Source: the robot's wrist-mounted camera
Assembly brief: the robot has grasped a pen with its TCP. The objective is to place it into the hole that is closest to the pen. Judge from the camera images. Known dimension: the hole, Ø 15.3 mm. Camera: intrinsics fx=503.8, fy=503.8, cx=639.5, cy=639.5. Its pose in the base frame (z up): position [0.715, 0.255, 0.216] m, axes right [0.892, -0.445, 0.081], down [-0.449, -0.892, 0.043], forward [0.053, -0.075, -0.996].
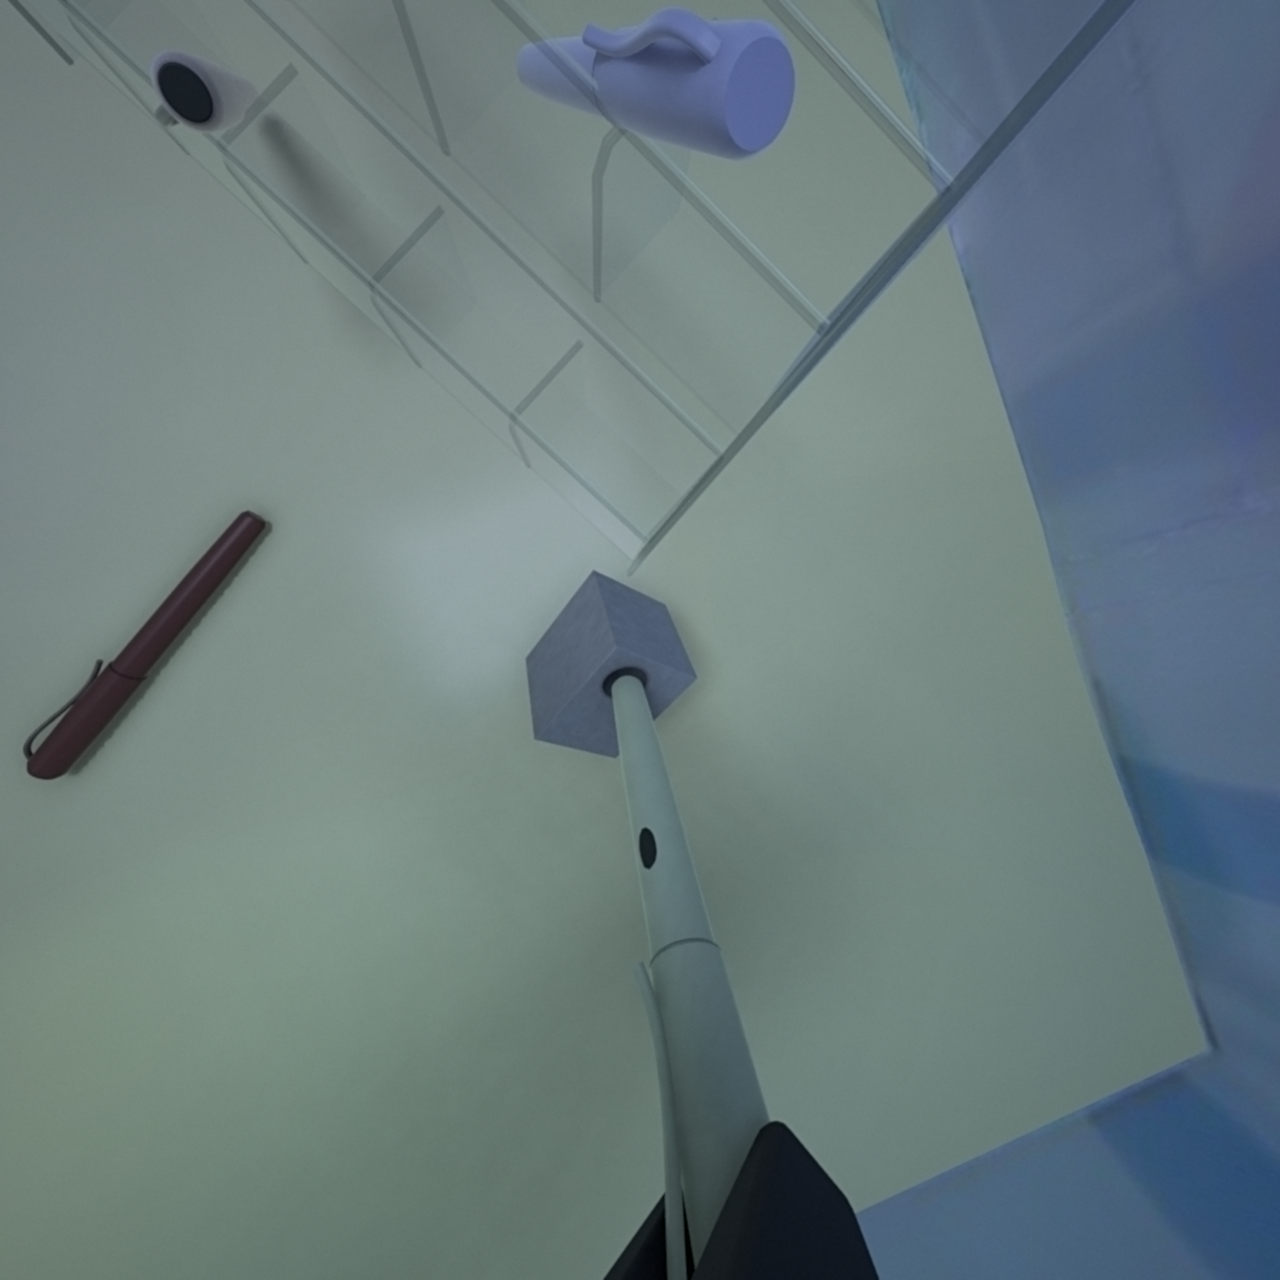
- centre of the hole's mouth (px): (625,683)
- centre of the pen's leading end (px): (626,685)
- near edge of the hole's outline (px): (620,668)
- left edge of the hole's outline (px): (602,690)
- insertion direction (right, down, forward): [-0.24, -0.67, 0.70]
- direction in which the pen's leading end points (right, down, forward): [-0.15, -0.51, 0.85]
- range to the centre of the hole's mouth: 16.8 cm
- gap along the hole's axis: 2.7 mm
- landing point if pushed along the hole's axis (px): (624,679)
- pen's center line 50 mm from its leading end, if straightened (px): (668,829)
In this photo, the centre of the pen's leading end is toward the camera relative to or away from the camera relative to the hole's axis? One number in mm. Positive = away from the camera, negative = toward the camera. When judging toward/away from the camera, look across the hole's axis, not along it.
-2.1
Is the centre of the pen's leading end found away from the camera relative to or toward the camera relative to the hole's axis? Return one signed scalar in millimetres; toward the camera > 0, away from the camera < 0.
2.1
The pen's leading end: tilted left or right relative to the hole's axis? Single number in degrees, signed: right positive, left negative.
2.7
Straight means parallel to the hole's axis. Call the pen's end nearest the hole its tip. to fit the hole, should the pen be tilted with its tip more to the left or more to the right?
left
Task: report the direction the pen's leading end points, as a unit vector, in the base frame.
[0.14, 0.46, -0.88]
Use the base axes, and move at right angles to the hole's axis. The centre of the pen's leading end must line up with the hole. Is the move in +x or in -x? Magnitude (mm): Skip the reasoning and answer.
-x, 0.5 mm
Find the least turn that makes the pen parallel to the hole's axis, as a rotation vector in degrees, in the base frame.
[13, 0, 2]
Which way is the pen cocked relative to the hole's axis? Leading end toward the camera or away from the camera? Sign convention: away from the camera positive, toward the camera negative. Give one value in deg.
13.2
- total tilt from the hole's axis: 13.4 deg
